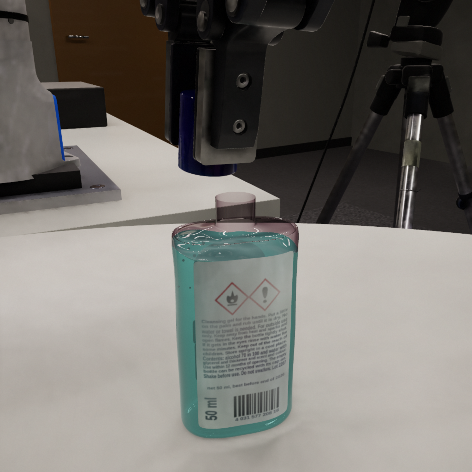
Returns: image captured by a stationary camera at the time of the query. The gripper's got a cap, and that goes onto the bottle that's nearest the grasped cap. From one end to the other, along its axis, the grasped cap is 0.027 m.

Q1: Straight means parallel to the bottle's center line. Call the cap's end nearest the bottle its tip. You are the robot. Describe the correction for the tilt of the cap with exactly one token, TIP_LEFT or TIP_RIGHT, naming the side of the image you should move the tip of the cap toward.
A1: TIP_RIGHT
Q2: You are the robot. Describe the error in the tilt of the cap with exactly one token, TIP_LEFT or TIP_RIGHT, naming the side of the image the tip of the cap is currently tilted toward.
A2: TIP_LEFT
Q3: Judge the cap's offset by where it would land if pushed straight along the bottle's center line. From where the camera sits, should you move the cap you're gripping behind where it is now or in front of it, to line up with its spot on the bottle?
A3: In front
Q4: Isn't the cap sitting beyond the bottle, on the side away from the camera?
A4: Yes
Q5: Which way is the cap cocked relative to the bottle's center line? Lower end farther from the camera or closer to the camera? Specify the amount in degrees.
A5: 5° farther
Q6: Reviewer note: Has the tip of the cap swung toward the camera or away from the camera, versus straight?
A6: The tip has swung 5° away from the camera.
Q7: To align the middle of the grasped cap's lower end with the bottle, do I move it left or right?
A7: Right
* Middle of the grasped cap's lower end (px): x=207, y=167
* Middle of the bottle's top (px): x=236, y=223
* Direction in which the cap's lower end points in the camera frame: [-0.10, 0.90, 0.42]
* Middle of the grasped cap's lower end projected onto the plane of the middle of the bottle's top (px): x=208, y=218
